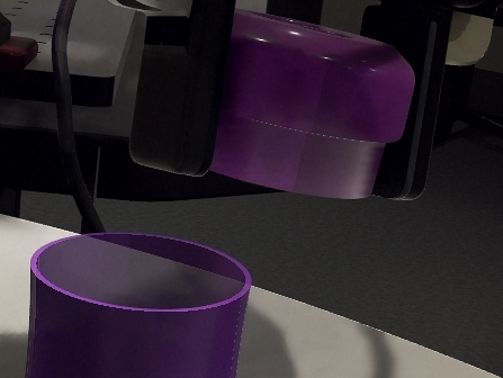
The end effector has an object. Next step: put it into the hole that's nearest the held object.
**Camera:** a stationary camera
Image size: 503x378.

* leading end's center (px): (272, 169)
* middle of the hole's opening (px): (141, 268)
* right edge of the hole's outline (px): (245, 280)
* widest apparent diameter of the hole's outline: 210 px
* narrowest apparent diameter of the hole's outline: 73 px
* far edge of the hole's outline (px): (150, 236)
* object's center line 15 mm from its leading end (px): (289, 94)
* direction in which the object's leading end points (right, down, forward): [-0.22, 0.95, 0.23]
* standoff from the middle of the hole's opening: 21.9 mm
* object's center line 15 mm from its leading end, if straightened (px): (281, 93)
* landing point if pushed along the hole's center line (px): (258, 273)
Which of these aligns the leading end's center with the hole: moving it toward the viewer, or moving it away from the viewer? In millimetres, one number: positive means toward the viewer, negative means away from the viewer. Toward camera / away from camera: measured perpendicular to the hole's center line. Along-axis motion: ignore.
4.9
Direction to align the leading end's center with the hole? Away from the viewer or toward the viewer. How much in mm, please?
toward, 4.9 mm
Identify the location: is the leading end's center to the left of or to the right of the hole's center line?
right
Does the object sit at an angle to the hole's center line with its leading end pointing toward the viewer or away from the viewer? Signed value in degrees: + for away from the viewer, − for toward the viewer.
-5
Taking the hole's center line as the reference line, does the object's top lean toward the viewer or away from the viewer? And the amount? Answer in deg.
away, 5°
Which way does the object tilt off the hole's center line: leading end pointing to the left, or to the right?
left
